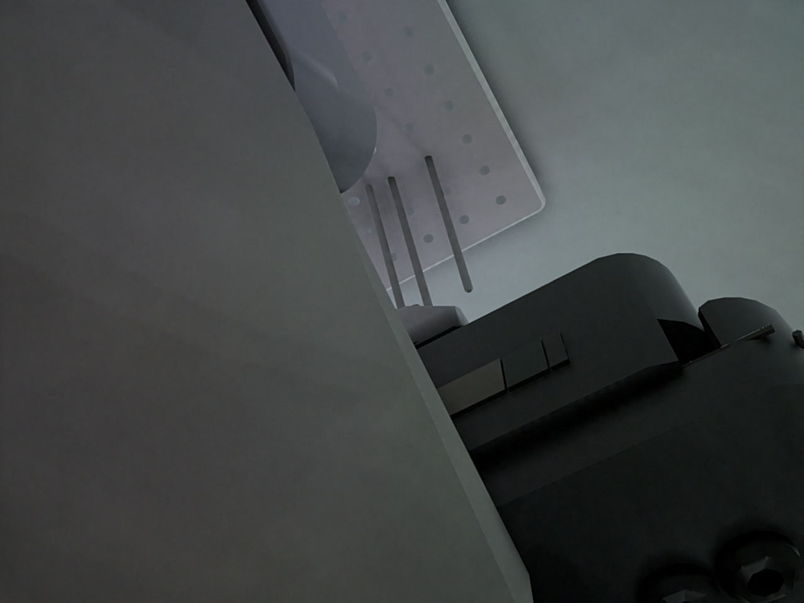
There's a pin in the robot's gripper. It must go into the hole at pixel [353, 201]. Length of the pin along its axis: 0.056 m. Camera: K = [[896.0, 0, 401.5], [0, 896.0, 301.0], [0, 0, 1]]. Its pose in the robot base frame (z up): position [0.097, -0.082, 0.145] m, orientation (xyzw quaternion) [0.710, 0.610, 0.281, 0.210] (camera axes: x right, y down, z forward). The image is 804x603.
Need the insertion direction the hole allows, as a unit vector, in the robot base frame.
[0.00, 0.00, -1.00]
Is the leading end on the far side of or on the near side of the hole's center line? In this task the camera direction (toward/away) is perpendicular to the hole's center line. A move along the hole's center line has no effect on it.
near side
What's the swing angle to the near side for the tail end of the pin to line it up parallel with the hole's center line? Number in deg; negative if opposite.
7
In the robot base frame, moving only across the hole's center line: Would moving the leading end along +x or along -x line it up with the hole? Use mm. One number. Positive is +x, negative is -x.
4.1
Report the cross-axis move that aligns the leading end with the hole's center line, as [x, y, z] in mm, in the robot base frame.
[4.1, -3.8, 0.0]
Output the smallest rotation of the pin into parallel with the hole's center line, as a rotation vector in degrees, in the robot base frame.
[3, -7, 0]
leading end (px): (368,185)
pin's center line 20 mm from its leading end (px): (384,244)
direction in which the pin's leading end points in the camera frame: [-0.20, -0.72, 0.67]
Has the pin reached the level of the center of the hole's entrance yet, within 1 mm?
yes
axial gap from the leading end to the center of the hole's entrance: 0.6 mm
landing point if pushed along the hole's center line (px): (367,184)
